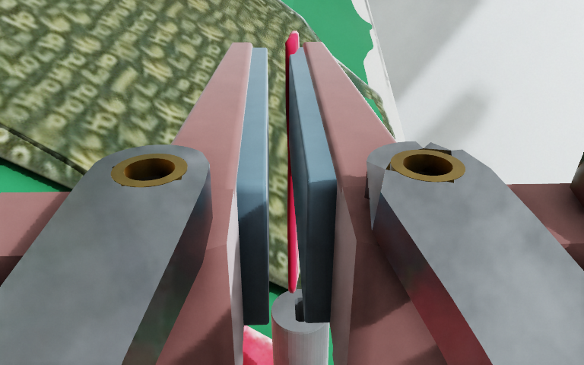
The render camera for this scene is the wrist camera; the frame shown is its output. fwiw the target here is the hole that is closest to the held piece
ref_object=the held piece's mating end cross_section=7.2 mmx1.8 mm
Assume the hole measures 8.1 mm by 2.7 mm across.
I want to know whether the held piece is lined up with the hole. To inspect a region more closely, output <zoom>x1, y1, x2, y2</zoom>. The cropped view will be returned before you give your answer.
<zoom>190, 160, 390, 360</zoom>
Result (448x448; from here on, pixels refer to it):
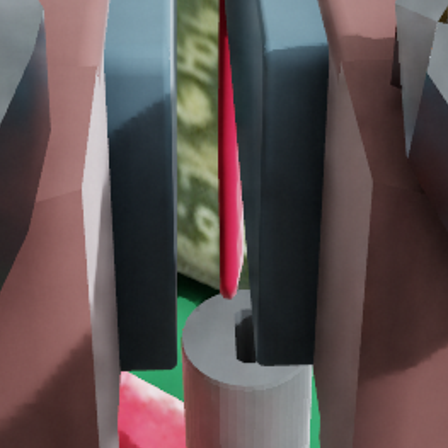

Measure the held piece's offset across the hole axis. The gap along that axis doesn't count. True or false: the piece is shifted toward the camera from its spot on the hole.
False

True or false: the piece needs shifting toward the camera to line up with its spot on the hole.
True

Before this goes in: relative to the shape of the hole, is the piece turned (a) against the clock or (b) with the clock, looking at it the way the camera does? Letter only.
b

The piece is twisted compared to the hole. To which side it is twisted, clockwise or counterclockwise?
Clockwise

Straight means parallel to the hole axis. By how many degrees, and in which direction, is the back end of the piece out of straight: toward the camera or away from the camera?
6°, away from the camera

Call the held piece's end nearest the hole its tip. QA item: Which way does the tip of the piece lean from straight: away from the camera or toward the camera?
The tip leans 6° toward the camera.

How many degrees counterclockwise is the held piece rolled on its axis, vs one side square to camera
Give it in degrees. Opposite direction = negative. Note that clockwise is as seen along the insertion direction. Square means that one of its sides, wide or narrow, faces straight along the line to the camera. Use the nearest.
-10

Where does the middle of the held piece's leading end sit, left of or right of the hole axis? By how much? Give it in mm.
left, 1.7 mm

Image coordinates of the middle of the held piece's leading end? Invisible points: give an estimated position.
(231, 284)

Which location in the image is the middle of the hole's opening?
(247, 335)

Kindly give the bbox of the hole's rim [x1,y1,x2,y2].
[234, 308, 260, 363]

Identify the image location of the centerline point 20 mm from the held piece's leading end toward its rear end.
(232, 129)

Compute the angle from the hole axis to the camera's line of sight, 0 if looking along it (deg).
44 deg

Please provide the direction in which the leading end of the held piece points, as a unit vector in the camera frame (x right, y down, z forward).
[0.00, 0.90, 0.44]

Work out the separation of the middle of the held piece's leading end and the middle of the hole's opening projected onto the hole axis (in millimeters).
3.3 mm

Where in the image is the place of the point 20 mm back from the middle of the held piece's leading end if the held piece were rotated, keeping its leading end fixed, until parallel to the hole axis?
(229, 140)

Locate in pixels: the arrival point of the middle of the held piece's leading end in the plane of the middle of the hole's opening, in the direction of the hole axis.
(231, 305)
